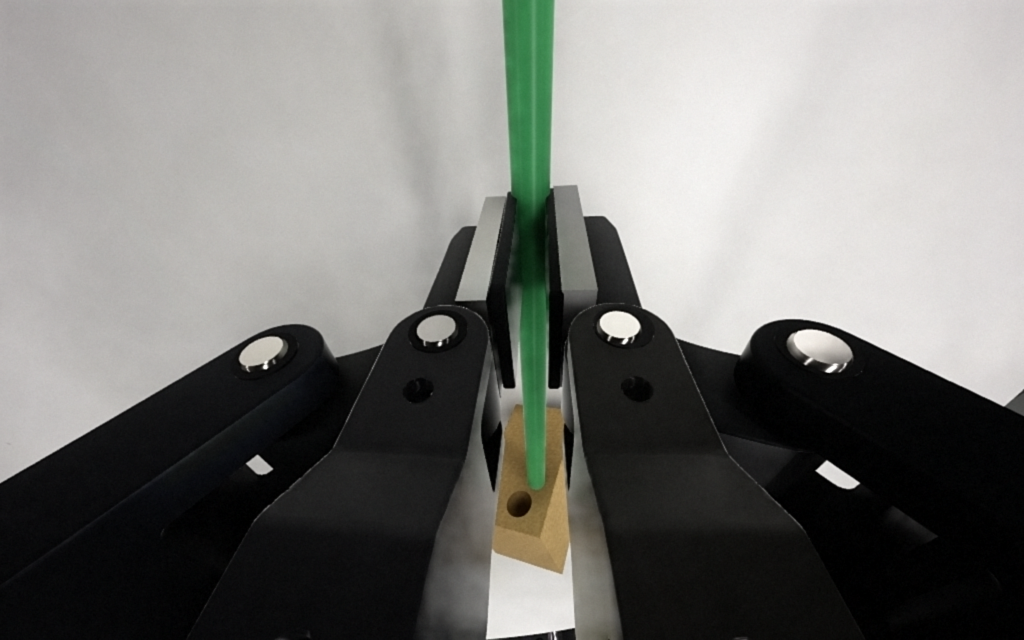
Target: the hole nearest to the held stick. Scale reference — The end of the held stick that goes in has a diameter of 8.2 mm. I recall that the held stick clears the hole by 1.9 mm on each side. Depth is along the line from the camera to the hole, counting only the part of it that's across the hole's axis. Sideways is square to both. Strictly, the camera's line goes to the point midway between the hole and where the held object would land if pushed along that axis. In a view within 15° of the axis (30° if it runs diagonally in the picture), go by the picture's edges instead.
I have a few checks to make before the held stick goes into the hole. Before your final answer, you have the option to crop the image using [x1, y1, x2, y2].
[490, 450, 590, 550]
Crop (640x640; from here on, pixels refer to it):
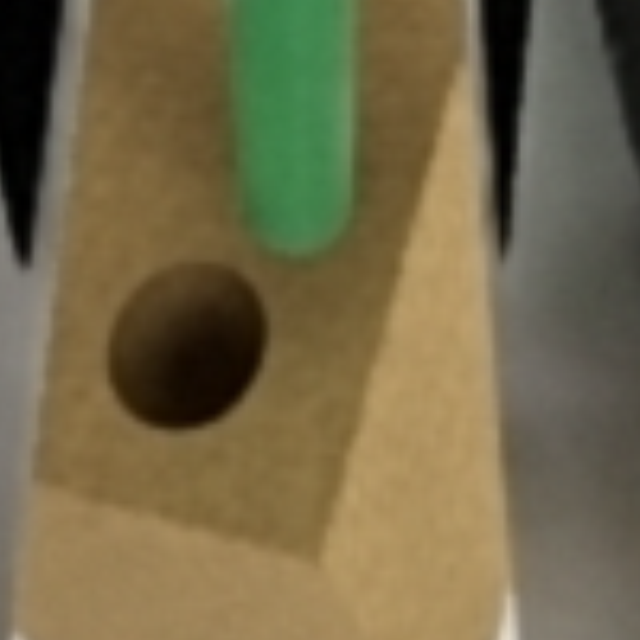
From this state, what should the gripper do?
Swing the held stick's tail end 11° left and 12° to the far side, pivoting on its leading end. Move the held stick 12 mm left and 2 mm to the near side. Then push it straight in.
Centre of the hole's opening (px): (186, 343)
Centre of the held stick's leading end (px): (295, 196)
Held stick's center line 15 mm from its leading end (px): (294, 96)
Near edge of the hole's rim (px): (224, 416)
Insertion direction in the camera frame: [0.31, 0.77, 0.56]
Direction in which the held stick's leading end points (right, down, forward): [0.05, 0.74, 0.67]
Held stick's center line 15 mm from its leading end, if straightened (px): (235, 79)
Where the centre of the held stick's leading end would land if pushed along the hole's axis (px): (312, 229)
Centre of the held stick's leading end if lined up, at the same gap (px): (166, 311)
